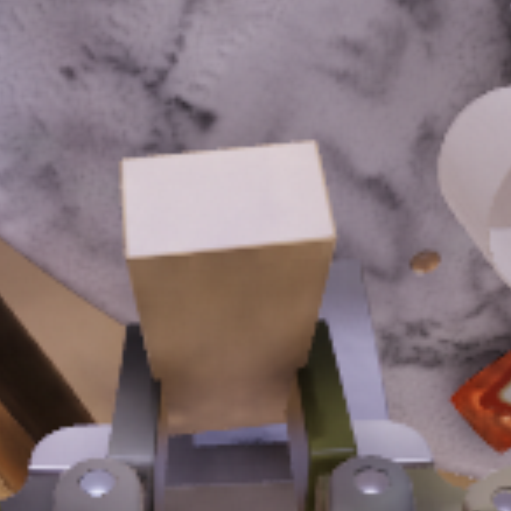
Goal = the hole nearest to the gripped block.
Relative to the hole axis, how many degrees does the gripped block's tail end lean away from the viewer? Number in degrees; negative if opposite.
-12
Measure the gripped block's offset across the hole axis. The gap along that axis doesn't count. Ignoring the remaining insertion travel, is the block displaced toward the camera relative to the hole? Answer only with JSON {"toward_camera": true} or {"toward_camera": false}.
{"toward_camera": true}
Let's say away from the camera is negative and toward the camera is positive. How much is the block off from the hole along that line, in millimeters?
+2 mm
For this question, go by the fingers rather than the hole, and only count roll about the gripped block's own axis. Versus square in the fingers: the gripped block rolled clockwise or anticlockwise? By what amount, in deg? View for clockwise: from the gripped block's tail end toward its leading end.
5° anticlockwise
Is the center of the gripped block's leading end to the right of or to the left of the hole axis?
left
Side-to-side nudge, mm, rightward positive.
5 mm
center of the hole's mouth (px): [251, 411]
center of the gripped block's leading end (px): [225, 396]
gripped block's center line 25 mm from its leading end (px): [225, 351]
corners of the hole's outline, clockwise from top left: [190, 384], [308, 378], [316, 439], [191, 446]
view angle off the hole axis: 30°
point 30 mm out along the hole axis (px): [253, 331]
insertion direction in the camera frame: [0.05, 0.73, 0.69]
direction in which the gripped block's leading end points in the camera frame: [0.04, 0.57, 0.82]
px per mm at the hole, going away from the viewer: 4.0
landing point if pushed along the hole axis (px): [226, 419]
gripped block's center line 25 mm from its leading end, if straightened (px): [223, 324]
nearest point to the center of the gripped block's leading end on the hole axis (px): [252, 387]
